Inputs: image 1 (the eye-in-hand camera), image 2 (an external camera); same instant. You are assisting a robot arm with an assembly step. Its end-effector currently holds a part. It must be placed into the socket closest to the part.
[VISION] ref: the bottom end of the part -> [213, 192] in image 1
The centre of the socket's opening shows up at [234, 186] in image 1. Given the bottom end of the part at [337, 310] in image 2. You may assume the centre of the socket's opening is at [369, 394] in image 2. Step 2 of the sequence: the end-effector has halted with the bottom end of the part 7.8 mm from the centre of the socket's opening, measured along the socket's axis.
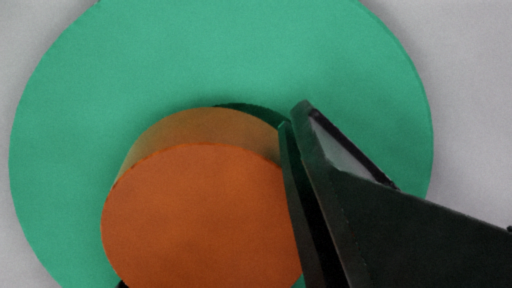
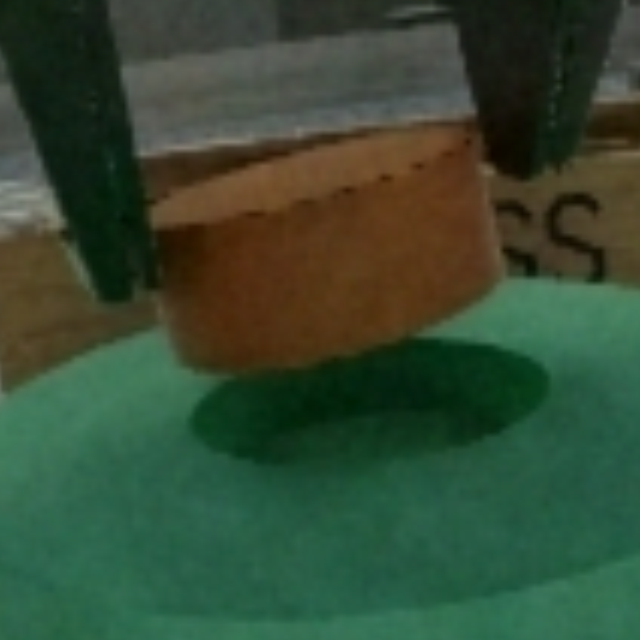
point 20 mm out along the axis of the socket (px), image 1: [245, 239]
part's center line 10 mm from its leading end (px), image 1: [210, 221]
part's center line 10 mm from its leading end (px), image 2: [313, 219]
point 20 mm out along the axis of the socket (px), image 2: [346, 204]
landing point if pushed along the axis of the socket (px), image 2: [346, 381]
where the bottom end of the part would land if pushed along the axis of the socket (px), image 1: [211, 174]
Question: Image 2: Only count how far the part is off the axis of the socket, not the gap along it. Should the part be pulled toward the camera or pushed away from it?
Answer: pulled
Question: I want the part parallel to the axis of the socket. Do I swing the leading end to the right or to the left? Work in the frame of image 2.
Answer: left
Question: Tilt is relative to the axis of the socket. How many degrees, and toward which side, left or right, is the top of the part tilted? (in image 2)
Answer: 8 degrees, left
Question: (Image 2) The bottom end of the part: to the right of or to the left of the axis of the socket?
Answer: left
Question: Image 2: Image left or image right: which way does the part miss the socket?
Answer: Image left
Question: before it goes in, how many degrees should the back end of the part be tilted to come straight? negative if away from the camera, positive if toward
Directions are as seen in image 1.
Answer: +2°
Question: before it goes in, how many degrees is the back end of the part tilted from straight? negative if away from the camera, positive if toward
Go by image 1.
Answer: -2°
